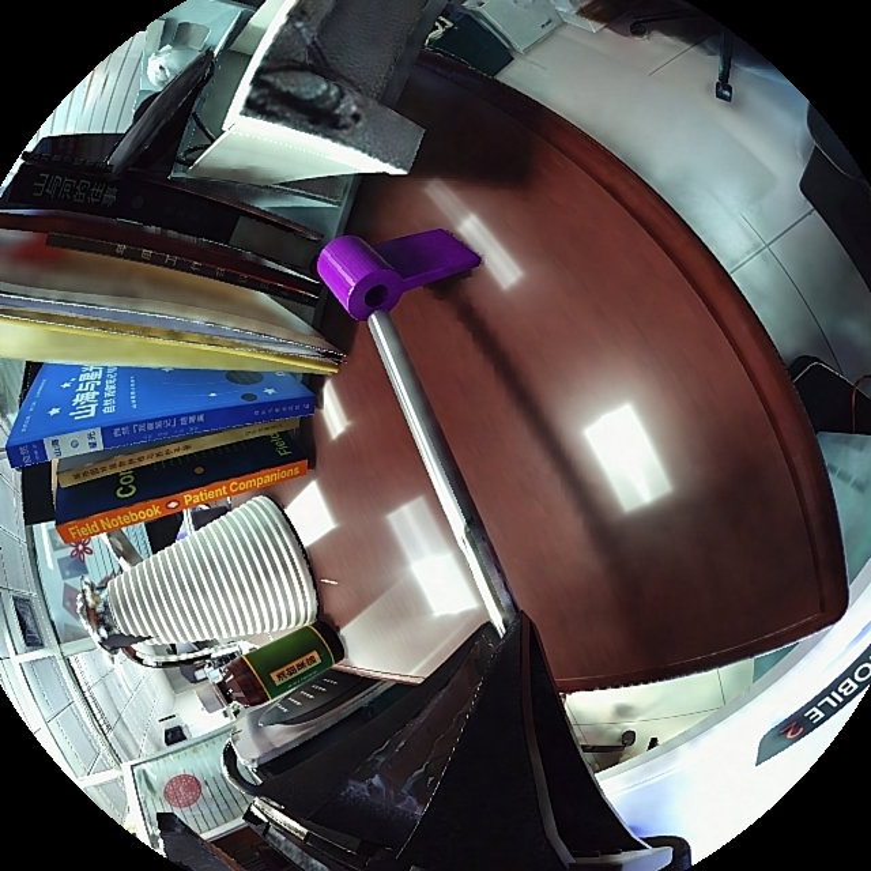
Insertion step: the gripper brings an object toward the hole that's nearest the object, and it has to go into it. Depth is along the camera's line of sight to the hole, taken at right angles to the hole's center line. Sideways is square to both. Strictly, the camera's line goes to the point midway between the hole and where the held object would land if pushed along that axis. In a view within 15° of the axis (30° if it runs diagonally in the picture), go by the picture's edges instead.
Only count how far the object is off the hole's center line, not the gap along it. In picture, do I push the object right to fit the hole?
Yes
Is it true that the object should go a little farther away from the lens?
No
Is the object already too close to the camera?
No
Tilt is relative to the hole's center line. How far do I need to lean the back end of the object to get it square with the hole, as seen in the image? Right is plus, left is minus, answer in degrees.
13°
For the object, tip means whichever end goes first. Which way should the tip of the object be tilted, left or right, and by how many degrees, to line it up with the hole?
Left, 13 degrees
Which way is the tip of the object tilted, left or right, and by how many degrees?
Right, 13 degrees
